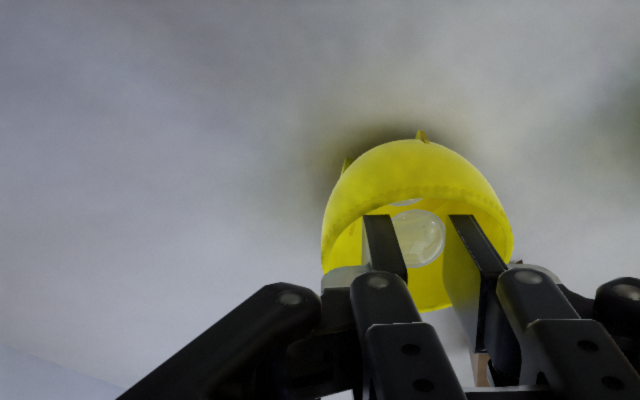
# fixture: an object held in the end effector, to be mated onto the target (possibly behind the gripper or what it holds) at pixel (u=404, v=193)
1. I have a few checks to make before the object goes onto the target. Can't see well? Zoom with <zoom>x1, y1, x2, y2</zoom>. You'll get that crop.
<zoom>310, 110, 500, 300</zoom>
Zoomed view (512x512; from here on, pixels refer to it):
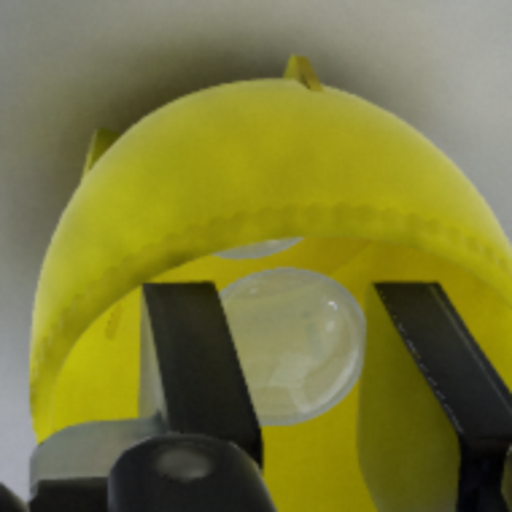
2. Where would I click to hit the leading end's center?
[274, 332]
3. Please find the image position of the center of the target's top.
[253, 223]
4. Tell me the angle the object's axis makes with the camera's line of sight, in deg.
41.7 degrees
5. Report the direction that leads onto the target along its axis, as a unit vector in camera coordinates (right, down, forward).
[-0.04, -0.71, 0.71]
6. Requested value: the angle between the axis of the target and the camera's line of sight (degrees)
45.4 degrees
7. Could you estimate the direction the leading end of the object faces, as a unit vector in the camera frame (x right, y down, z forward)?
[-0.03, -0.61, 0.79]
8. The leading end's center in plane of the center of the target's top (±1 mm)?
no
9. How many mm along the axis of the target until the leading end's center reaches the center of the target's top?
25.5 mm
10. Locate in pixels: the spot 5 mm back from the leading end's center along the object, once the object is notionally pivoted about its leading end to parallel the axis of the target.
[281, 368]
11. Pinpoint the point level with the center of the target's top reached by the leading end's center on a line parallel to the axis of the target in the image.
[243, 170]
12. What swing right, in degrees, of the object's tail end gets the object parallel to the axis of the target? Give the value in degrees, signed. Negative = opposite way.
-1.5
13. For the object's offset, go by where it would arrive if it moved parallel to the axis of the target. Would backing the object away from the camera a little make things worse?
No
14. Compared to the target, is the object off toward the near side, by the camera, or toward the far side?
Toward the near side, 9.0 mm.
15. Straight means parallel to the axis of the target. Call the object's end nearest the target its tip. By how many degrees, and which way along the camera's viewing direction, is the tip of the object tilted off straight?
7.6° away from the camera
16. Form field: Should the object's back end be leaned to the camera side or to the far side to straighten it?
The back end should be leaned 7.6° to the far side.
